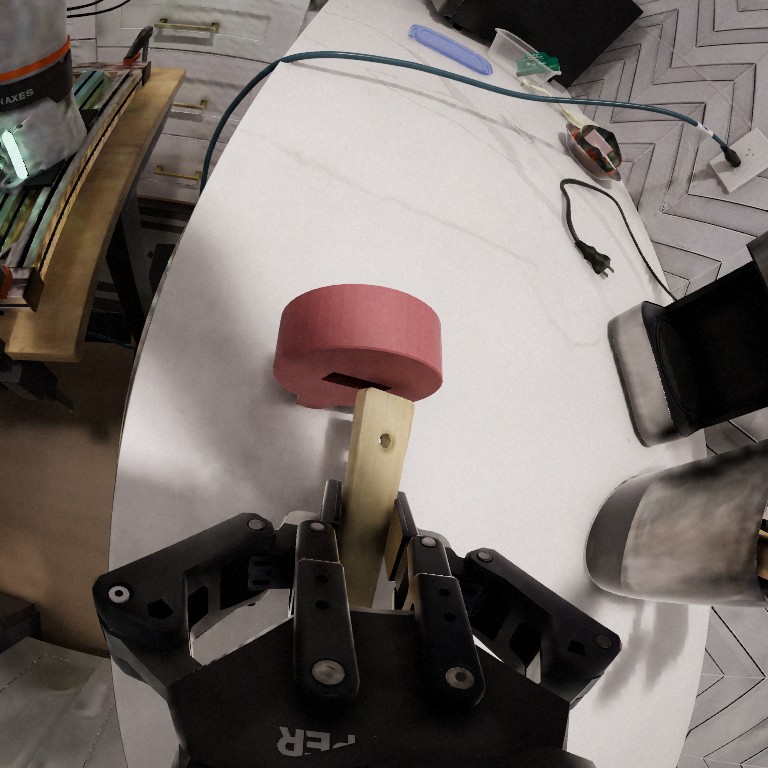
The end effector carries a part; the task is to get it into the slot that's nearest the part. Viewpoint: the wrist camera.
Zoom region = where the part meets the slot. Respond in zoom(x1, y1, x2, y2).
zoom(210, 290, 470, 550)
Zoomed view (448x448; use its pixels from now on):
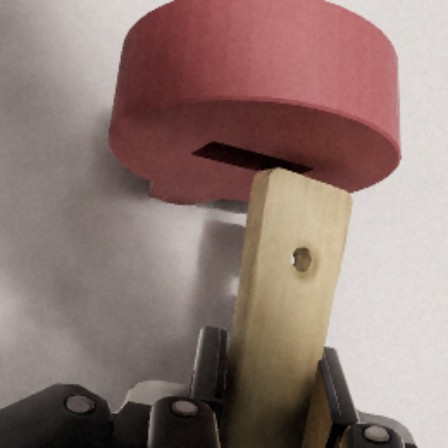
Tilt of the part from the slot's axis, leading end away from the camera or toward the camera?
Toward
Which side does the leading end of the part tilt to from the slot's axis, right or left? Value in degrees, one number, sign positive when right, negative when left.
7
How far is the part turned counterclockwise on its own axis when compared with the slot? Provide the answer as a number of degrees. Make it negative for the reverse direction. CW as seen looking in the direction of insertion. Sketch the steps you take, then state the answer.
Across its leading end, its midline runs from (264, 166) to (343, 192)
Matched to the slot, that would run from (264, 166) to (343, 192)
So it's rolled about 0°
Answer: 0
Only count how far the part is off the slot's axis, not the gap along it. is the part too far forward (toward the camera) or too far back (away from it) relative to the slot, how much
too far back, 2.1 mm
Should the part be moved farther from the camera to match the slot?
No
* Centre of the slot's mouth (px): (253, 161)
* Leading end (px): (305, 180)
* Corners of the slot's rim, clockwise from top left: (189, 154), (212, 140), (315, 168), (289, 179)
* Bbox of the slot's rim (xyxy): [189, 140, 315, 179]
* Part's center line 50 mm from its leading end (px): (272, 390)
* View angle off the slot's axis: 70 deg
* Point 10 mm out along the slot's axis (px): (251, 202)
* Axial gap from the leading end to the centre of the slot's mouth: 3.4 mm
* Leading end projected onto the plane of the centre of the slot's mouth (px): (306, 166)
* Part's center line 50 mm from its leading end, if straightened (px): (299, 393)
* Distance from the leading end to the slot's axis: 12.7 mm
